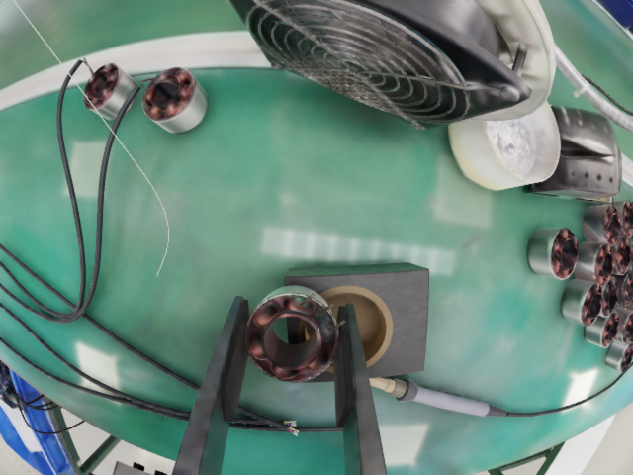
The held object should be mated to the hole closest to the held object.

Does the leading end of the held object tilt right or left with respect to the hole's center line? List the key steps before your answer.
Leading end at (294, 323)
30 mm back along its center line: (291, 338)
If it were straight, that would be at (290, 343)
The difference has a component of 2.1 px right
At about 2.1 px/mm, that's 2.1 / 2.1 = 1.0 mm
Its back end leans asin(1.0 / 30) = 2° that way, so its leading end points left
=> left
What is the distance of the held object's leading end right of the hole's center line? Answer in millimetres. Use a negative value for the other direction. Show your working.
Leading end at (294, 323), hole at (346, 332)
Gap along the axis ≈ 3.7 mm
Pushed straight in, it lands at (294, 321)
Its miss has a component of 50.7 px left
Scale that way ≈ 1.69 px/mm
Offset = 50.7 / 1.69 = 30.0 mm
=> -30.0
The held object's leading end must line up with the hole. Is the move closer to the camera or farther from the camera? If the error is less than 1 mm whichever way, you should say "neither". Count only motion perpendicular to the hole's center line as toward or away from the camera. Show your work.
Leading end at (294, 323), hole at (346, 332)
Gap along the axis ≈ 3.7 mm
Pushed straight in, it lands at (294, 321)
Its miss has a component of 15.9 px closer to the camera
Scale that way ≈ 1.56 px/mm
Offset = 15.9 / 1.56 = 10.2 mm
=> farther
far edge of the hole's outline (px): (349, 367)
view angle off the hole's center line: 22°
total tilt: 6°
